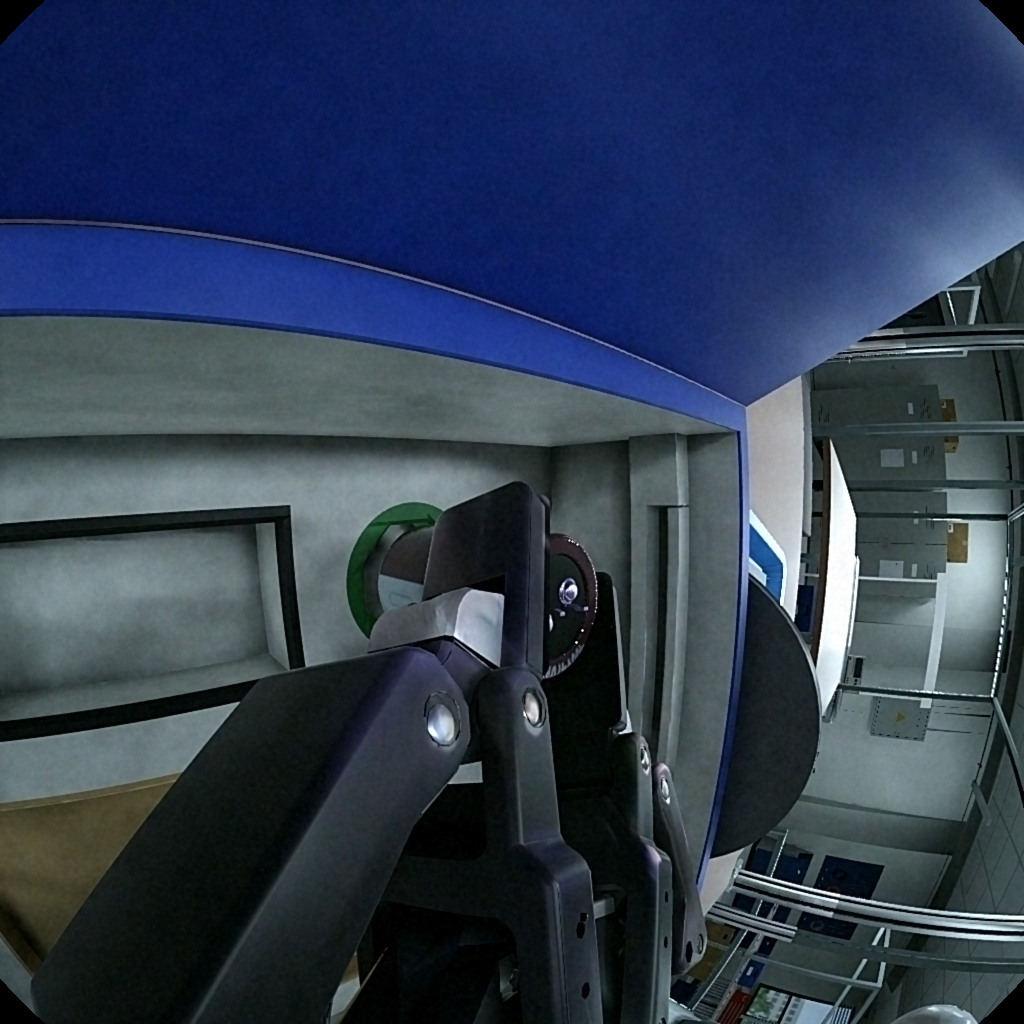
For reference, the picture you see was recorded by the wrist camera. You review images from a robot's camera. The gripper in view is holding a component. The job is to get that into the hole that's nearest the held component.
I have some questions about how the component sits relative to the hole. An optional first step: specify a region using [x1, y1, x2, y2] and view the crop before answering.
[280, 430, 610, 760]
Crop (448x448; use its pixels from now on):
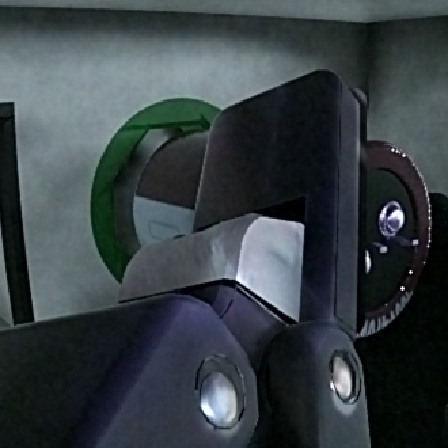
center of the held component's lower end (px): (195, 203)
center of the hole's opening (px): (183, 202)
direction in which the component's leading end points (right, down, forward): [-0.72, -0.02, 0.70]
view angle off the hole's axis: 35.3 degrees
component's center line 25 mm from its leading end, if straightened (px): (280, 221)
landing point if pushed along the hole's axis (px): (176, 199)
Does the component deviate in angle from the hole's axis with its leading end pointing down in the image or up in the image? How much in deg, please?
0.5 degrees up
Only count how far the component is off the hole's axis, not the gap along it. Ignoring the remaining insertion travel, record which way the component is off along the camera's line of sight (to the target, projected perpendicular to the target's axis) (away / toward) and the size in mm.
Toward, 1.8 mm
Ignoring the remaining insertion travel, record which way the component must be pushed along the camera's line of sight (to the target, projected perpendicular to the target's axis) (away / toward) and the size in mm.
Away, 1.8 mm
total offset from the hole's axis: 1.9 mm
